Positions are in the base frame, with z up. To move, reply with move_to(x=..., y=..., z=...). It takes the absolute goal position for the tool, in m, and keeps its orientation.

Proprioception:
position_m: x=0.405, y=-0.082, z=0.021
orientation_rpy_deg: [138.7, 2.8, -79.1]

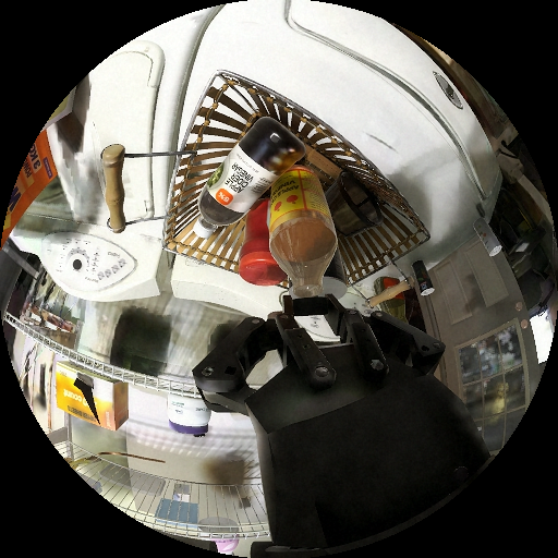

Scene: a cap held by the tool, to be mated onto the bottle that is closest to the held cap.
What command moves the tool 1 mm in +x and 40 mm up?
move_to(x=0.406, y=-0.082, z=0.061)
